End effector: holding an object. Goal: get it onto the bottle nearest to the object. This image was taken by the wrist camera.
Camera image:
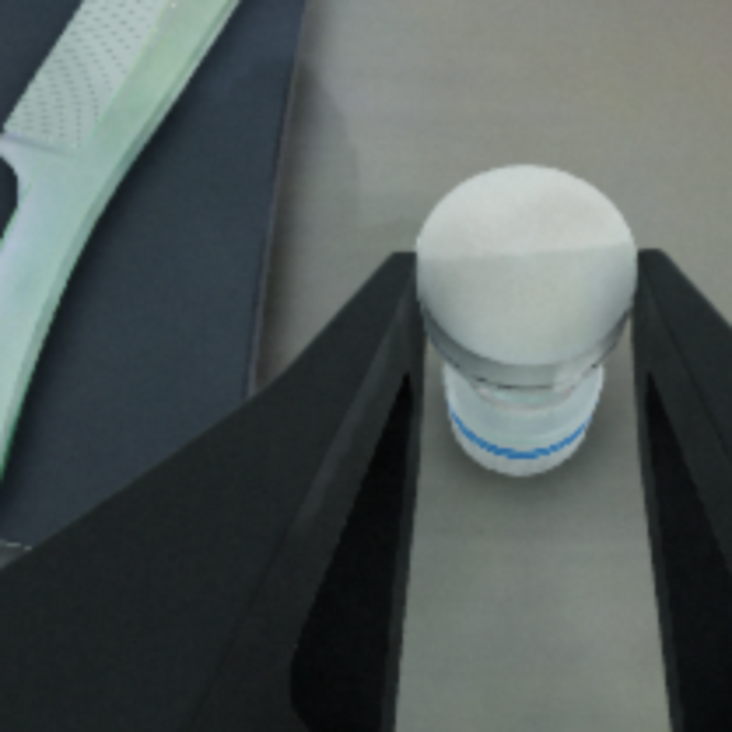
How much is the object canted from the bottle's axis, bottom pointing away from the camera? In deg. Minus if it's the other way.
2
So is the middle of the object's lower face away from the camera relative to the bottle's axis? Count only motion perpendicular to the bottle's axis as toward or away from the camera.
no
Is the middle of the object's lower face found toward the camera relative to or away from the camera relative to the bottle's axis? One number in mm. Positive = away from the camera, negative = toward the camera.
-5.7
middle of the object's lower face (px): [524, 295]
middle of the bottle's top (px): [525, 353]
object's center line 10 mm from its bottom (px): [526, 266]
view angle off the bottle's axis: 19°
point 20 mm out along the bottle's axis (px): [528, 310]
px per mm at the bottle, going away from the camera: 5.4
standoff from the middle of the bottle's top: 39.2 mm
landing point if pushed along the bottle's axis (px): [518, 383]
